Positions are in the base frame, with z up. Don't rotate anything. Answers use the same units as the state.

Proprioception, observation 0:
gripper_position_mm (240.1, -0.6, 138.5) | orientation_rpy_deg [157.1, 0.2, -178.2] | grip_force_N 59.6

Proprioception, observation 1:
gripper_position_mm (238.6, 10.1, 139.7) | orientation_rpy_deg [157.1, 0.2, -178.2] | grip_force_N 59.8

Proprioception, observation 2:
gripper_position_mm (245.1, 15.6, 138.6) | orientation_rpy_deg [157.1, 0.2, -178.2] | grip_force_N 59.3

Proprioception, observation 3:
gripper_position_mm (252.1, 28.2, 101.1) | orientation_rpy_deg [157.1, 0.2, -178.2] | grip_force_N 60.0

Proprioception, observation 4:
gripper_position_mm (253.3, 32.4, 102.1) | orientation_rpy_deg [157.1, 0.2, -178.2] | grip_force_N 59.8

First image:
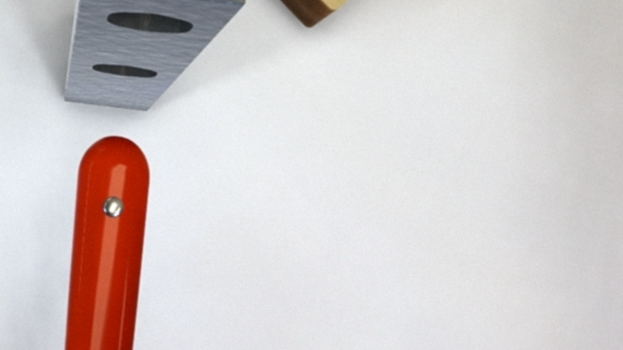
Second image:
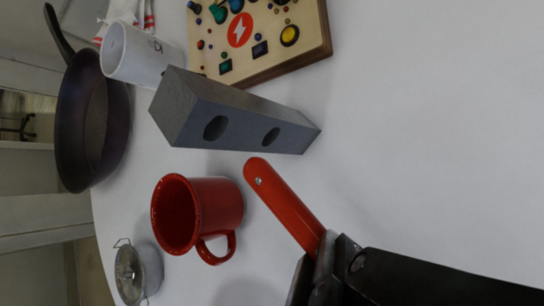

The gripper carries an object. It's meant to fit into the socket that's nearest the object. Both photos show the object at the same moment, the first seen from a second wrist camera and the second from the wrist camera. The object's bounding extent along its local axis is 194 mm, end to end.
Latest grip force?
59.8 N
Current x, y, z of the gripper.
(253.3, 32.4, 102.1)
